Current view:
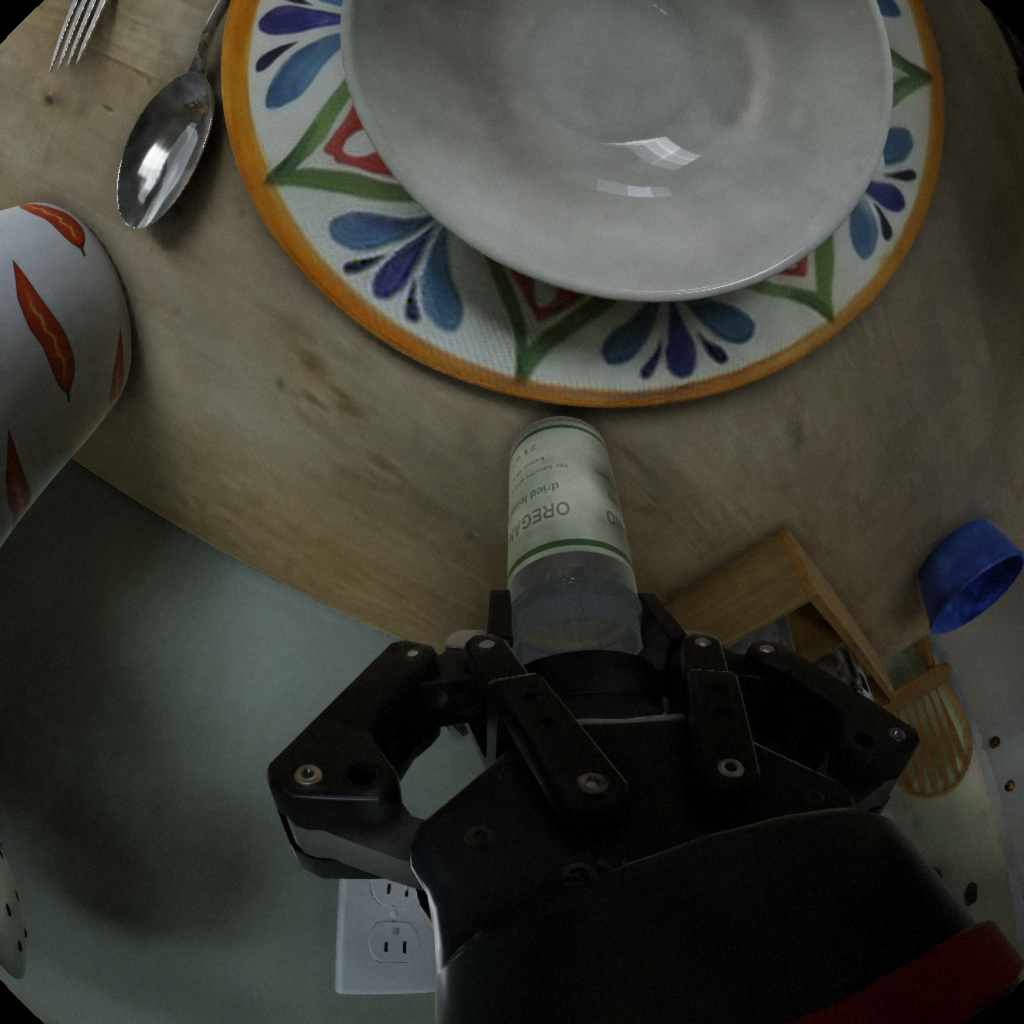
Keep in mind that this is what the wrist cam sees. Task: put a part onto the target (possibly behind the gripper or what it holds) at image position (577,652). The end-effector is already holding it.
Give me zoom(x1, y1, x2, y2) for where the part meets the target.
zoom(390, 540, 660, 810)
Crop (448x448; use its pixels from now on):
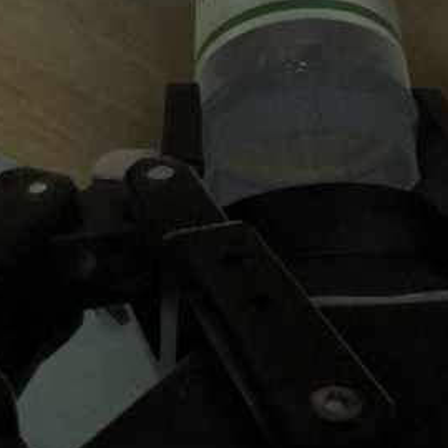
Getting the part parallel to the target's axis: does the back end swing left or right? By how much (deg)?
0 degrees
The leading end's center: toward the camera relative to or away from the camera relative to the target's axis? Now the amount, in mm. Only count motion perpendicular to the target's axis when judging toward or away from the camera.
Away, 3.0 mm
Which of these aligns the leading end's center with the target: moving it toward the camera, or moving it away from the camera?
Toward
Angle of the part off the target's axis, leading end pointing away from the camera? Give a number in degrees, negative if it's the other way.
0
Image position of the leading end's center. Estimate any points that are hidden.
(316, 244)
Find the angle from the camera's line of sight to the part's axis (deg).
65 degrees
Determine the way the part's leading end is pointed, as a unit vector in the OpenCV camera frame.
[-0.01, -0.69, 0.72]
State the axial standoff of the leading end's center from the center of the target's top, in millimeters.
11.7 mm
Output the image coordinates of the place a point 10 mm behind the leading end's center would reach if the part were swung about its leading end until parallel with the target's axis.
(320, 291)
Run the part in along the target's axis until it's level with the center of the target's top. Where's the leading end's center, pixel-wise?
(312, 192)
